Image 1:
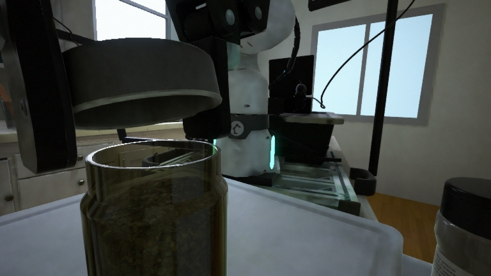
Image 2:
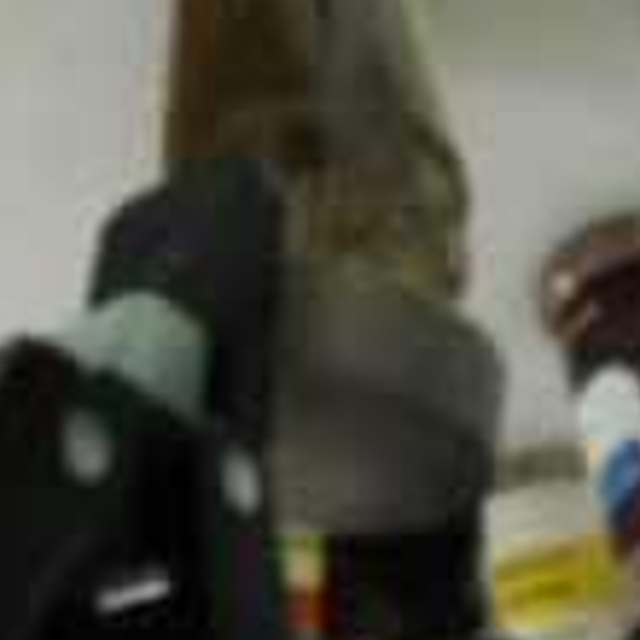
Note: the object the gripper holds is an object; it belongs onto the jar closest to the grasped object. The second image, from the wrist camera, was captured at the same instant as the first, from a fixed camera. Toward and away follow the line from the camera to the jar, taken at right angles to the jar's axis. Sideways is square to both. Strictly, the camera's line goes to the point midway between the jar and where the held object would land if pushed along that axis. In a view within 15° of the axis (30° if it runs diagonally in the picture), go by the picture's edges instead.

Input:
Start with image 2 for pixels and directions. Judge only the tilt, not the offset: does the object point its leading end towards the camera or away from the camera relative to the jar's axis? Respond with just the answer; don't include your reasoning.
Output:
Towards
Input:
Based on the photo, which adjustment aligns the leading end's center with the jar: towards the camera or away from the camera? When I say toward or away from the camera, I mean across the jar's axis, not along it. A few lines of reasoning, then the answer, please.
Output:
Image 2: leading end at (326, 364), jar at (321, 286)
Image 1: leading end at (150, 115), jar at (159, 150)
Let g be the gap along the axis, d the offset away from image 2's camera, and s the offset to the right in image 2
s ≈ -0.2 mm
In image 2 it looks 9.6 mm out along the axis: 0.73 g + 0.69 d = 9.6
In image 1 it looks -2.2 mm across the axis (right is positive): -1.0 d + 0.03 s = -2.2
Solving: g = 11.1 mm, d = 2.2 mm
=> Towards
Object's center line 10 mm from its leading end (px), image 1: (143, 83)
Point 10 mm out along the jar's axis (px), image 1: (158, 119)
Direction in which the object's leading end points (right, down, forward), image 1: [0.21, 0.98, 0.00]
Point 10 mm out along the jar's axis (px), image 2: (326, 345)
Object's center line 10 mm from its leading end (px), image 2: (311, 436)
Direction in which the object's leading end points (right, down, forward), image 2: [0.23, -0.74, 0.63]
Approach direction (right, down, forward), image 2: [0.01, -0.64, 0.77]
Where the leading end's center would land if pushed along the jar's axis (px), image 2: (320, 298)
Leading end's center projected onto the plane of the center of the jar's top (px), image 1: (152, 150)
